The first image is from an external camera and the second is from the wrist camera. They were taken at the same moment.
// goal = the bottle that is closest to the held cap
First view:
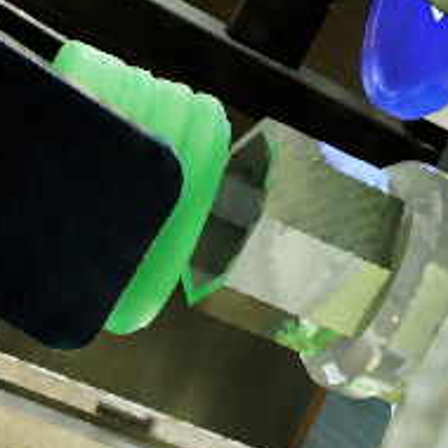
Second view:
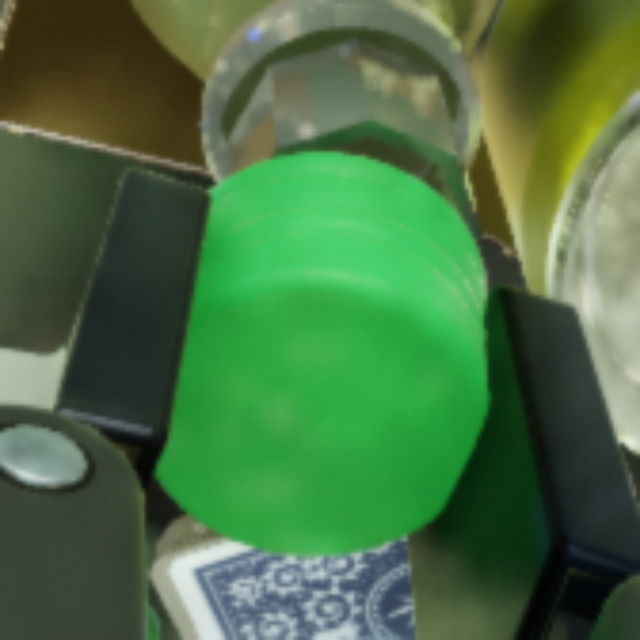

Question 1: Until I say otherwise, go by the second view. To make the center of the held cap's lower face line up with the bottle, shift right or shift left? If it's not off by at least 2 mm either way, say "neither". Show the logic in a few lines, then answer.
Leading end at (325, 279), bottle at (357, 229)
Gap along the axis ≈ 3.2 mm
Pushed straight on, it lands at (322, 257)
Its miss has a component of 38.2 px left
Scale that way ≈ 12.21 px/mm
Offset = 38.2 / 12.21 = 3.1 mm
=> right

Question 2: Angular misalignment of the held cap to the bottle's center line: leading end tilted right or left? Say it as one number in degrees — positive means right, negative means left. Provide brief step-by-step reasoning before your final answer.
Leading end at (325, 279)
10 mm back along its center line: (318, 356)
If it were straight, that would be at (332, 356)
The difference has a component of 14.6 px left
At about 13.35 px/mm, that's 14.6 / 13.35 = 1.1 mm
Its rear end leans asin(1.1 / 10) = 6° that way, so its leading end points right
=> 6

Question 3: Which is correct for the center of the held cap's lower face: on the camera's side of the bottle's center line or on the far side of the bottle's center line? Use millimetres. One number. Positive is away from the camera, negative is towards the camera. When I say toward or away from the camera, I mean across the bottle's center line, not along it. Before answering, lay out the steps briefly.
The second view: leading end at (325, 279), bottle at (357, 229)
The first view: leading end at (182, 223), bottle at (227, 211)
Let g be the gap along the axis, d the offset away from the second view's camera, and s the offset to the right in the second view
s ≈ -3.1 mm
In the second view it looks 3.5 mm out along the axis: 0.55 g + 0.83 d + 0.02 s = 3.5
In the first view it looks 3.7 mm out along the axis: 0.95 g - 0.09 d - 0.29 s = 3.7
Solving: g = 3.2 mm, d = 2.2 mm
=> 2.2

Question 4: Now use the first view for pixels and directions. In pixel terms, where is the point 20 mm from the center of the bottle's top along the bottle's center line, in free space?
(48, 131)

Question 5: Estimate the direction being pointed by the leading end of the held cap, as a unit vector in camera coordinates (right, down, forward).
[0.91, 0.36, 0.20]

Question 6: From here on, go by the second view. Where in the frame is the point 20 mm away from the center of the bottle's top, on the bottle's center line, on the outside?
(379, 384)

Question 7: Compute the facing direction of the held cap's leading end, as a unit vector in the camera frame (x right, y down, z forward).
[-0.02, -0.37, 0.93]

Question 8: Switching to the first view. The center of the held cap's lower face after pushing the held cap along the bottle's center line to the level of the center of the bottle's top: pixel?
(209, 235)

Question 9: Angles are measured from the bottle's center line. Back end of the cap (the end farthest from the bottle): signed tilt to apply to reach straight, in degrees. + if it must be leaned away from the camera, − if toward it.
-6°

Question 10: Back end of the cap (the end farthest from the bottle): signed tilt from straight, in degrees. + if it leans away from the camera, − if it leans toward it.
6°
